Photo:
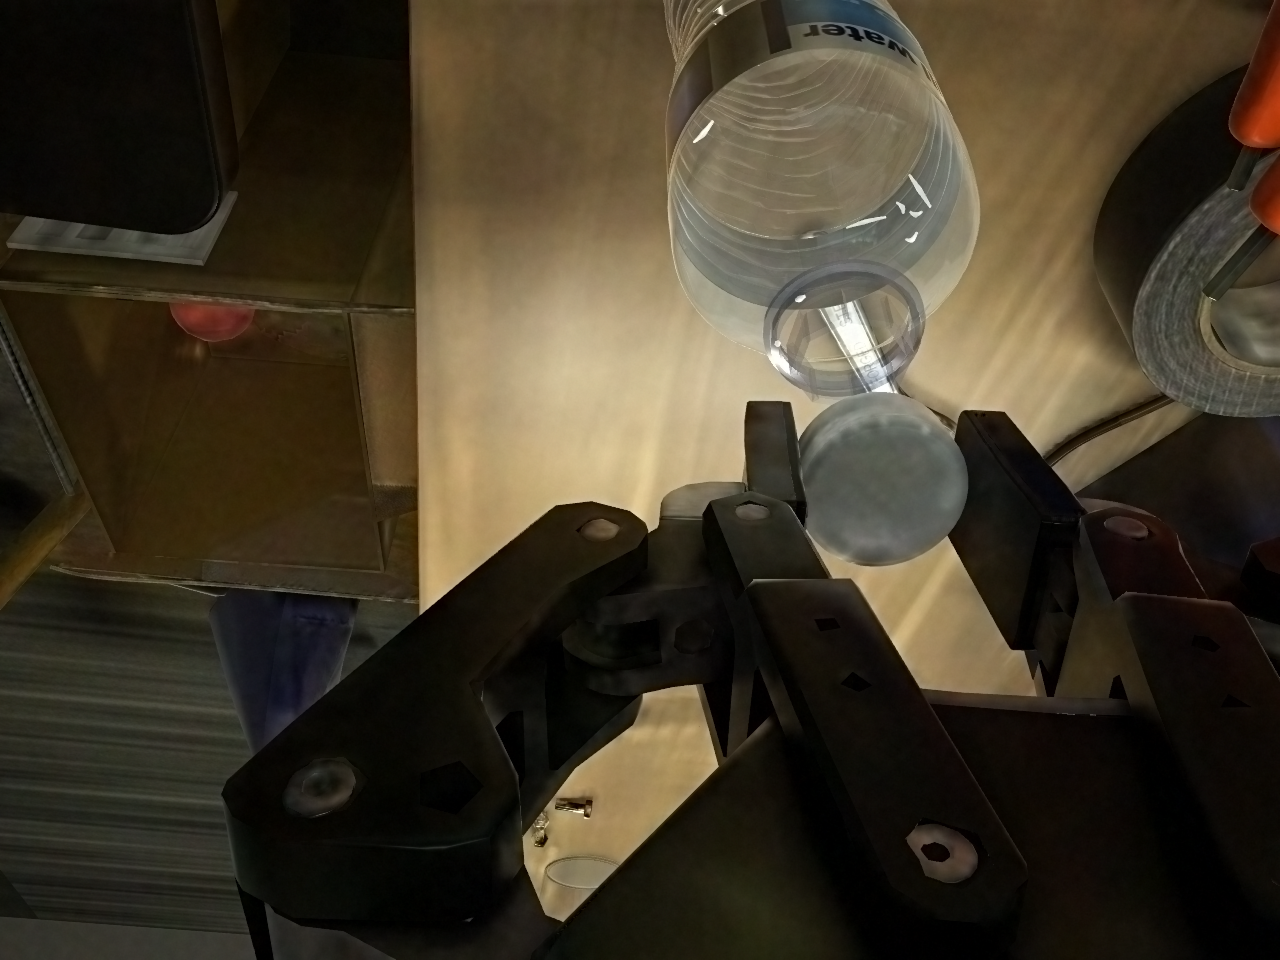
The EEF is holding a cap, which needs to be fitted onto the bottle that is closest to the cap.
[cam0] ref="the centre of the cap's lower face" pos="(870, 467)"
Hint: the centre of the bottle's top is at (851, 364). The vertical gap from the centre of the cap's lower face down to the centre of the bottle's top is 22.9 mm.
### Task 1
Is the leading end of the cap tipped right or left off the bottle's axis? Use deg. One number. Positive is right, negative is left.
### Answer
-4
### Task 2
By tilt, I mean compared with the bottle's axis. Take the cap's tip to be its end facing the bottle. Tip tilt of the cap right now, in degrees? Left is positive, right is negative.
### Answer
+4°
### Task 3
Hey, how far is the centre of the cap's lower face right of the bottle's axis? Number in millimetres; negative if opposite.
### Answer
0
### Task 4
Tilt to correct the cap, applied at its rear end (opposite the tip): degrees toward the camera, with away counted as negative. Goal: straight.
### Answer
-19°
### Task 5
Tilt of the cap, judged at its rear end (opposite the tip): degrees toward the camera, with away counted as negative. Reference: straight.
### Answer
19°
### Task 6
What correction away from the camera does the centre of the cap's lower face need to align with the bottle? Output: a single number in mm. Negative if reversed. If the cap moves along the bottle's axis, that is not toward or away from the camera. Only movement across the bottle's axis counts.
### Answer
-3
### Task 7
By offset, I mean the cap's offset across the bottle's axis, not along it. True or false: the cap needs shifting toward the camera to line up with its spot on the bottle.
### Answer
True
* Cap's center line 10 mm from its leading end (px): (881, 496)
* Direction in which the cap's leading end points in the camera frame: [0.04, -0.46, 0.89]
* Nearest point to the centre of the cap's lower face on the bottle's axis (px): (868, 456)
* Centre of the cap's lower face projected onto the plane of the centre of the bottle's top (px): (853, 375)
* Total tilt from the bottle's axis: 20 degrees
